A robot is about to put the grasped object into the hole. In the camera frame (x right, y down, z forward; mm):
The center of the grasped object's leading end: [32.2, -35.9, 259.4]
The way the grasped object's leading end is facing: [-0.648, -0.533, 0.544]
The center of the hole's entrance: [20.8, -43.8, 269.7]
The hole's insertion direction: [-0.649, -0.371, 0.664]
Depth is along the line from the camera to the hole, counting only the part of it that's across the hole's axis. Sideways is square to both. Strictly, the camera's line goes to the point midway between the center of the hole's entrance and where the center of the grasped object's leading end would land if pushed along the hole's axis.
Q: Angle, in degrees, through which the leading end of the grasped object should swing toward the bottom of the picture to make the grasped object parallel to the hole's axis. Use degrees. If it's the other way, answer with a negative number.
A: 10
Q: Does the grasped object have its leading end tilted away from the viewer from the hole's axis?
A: no
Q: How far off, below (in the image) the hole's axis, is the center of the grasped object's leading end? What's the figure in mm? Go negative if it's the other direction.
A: 1.5
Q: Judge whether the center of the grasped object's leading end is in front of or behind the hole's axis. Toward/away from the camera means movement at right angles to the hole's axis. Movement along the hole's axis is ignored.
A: behind
